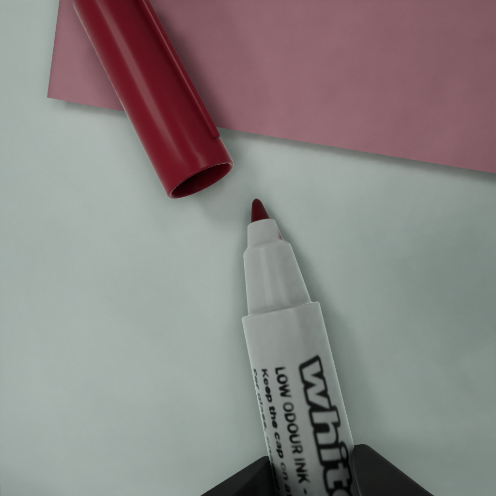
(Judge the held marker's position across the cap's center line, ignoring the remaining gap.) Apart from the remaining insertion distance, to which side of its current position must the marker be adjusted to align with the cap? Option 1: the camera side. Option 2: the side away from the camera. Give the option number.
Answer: 1

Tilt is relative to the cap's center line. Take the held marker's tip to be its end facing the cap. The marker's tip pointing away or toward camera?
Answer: away

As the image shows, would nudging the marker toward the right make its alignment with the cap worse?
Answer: Yes

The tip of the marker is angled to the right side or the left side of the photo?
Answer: It is angled to the right side.

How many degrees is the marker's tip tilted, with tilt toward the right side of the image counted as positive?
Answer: 15°

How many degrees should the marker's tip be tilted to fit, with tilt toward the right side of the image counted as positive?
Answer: -15°
